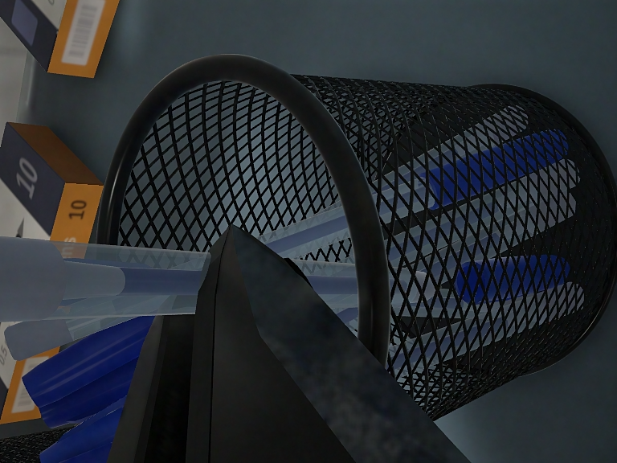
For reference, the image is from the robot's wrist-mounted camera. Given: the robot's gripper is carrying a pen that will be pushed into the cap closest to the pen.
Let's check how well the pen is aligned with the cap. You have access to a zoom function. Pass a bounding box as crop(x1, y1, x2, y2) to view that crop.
crop(330, 190, 520, 380)
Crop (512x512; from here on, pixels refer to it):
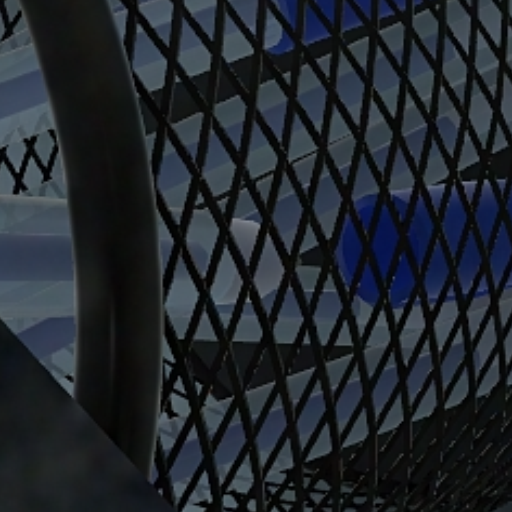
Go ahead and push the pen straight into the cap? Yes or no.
No. Swing the pen's tail end 3° toward the bottom of the picture and 19° away from the viewer, pivoting on its leading end. Shift the pen 0.64 cm toward the viewer. Then guide it straight in.
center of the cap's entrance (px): (380, 249)
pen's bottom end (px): (298, 262)
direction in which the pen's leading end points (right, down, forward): [0.48, 0.07, 0.88]
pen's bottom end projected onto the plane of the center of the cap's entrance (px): (318, 259)
